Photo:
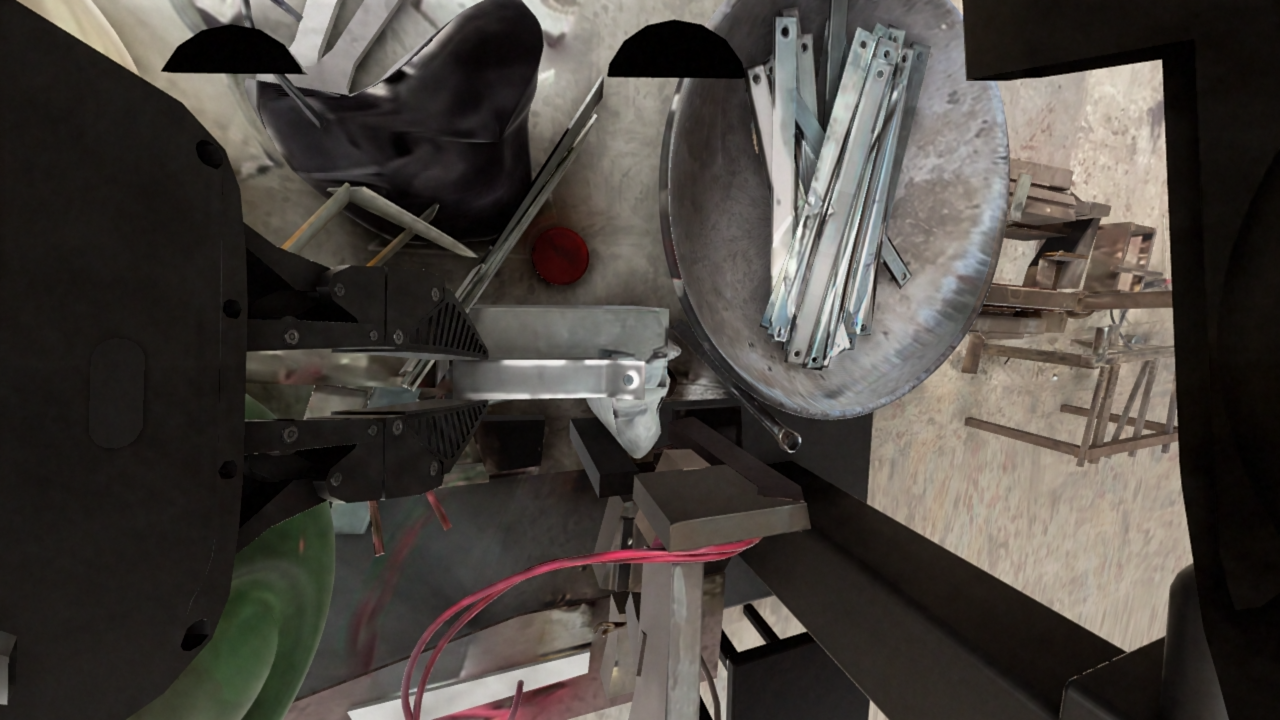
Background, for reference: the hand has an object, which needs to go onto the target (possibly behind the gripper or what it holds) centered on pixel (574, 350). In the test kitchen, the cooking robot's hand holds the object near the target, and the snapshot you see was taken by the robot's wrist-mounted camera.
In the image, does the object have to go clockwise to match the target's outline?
No.
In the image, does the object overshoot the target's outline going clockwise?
Yes.
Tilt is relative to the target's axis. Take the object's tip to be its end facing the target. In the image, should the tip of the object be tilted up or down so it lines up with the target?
up
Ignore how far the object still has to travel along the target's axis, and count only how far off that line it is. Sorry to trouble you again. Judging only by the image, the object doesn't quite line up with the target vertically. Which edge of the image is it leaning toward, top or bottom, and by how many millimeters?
Bottom, 10.7 mm
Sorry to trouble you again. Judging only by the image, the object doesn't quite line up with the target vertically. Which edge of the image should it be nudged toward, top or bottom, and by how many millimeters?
Top, 10.7 mm
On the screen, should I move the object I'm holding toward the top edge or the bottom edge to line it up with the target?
top
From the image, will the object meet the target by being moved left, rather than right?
No
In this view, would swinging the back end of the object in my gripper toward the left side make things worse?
No
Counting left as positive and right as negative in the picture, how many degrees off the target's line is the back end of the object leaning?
-3°
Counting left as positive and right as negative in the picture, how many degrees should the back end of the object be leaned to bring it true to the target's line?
3°
